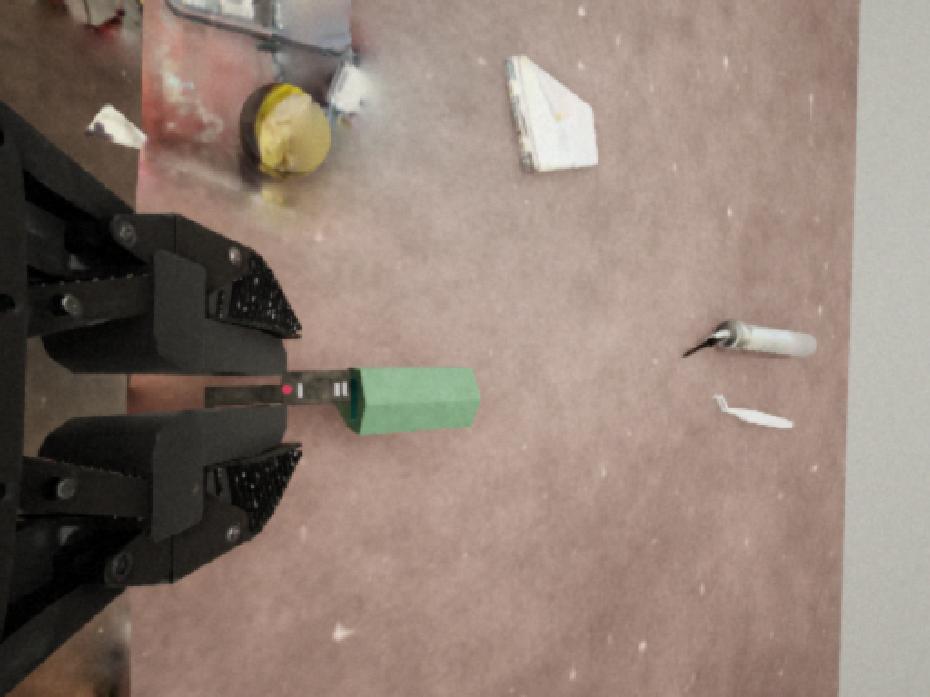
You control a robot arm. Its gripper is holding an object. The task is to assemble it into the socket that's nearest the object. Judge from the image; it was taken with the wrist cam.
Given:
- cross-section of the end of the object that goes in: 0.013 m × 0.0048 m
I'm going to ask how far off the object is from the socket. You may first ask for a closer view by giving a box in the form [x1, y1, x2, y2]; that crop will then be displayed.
[230, 300, 420, 490]
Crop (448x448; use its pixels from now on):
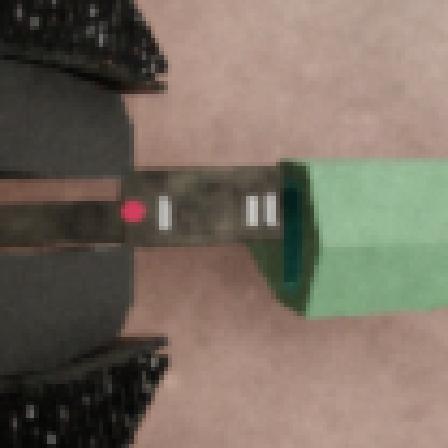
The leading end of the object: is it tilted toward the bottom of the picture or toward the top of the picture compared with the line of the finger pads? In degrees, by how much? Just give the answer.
0°
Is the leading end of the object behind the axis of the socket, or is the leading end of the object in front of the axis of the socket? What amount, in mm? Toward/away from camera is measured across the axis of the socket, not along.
Can't tell exactly from this view: somewhere between 9 mm in front and 2 mm behind. A closer look or another angle would help.
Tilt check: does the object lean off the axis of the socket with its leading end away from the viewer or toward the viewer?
Toward
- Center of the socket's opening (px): [292, 236]
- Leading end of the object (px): [282, 204]
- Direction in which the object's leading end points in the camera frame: [0.93, 0.00, 0.38]
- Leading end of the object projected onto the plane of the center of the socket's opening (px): [291, 204]
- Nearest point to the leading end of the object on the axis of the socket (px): [282, 236]
